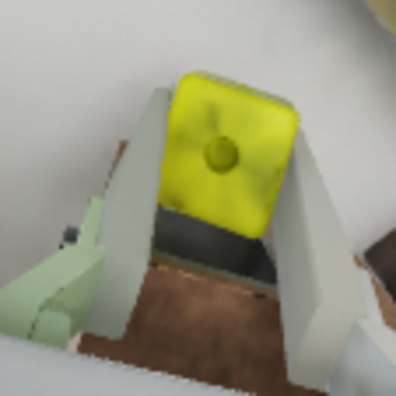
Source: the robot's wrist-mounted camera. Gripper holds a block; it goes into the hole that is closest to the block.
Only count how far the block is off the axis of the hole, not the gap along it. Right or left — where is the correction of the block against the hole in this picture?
Right
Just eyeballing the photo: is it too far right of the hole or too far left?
It's too far left.
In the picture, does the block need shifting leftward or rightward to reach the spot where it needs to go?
It needs shifting rightward.
